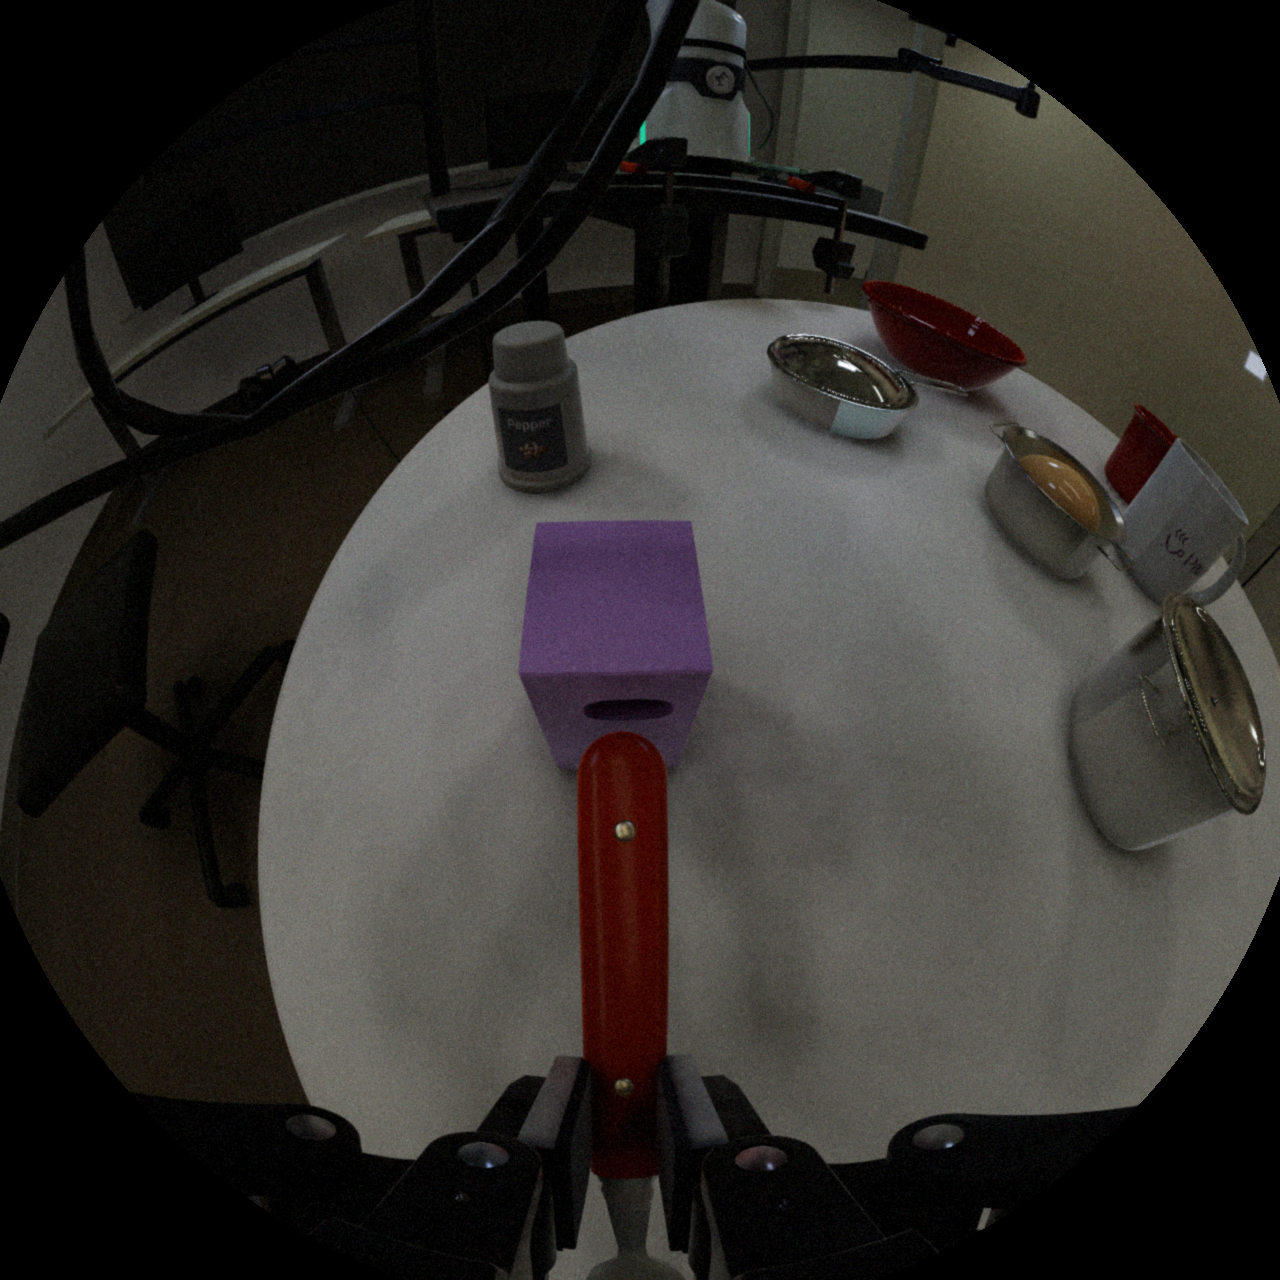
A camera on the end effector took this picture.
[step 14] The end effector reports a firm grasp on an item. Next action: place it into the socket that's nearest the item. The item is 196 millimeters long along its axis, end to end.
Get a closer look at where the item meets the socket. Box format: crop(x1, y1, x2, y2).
crop(380, 590, 820, 1030)
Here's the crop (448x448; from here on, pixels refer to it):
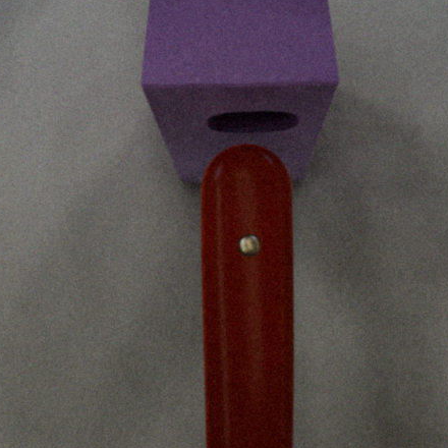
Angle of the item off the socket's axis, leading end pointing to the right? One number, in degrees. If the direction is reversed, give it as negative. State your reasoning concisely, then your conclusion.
Leading end at (245, 145)
50 mm back along its center line: (252, 404)
If it were straight, that would be at (255, 408)
The difference has a component of 3.3 px to the left
At about 5.76 px/mm, that's 3.3 / 5.76 = 0.6 mm
Its back end leans asin(0.6 / 50) = 1° that way, so its leading end points to the right
Answer: +1
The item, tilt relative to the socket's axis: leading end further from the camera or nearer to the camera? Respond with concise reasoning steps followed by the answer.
Leading end at (245, 145)
50 mm back along its center line: (252, 404)
If it were straight, that would be at (255, 408)
The difference has a component of 3.3 px further from the camera
At about 0.97 px/mm, that's 3.3 / 0.97 = 3.4 mm
Its back end leans asin(3.4 / 50) = 4° that way, so its leading end points nearer to the camera
Answer: nearer
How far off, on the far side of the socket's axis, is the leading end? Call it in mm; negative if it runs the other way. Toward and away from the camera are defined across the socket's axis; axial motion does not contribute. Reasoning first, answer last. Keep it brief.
Leading end at (245, 145), socket at (253, 122)
Gap along the axis ≈ 7.1 mm
Pushed straight in, it lands at (245, 112)
Its miss has a component of 10.3 px nearer to the camera
Scale that way ≈ 1.96 px/mm
Offset = 10.3 / 1.96 = 5.3 mm
Answer: -5.3
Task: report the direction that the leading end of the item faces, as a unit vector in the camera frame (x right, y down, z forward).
[-0.03, -0.88, 0.47]
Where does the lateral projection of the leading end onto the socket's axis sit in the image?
(254, 154)
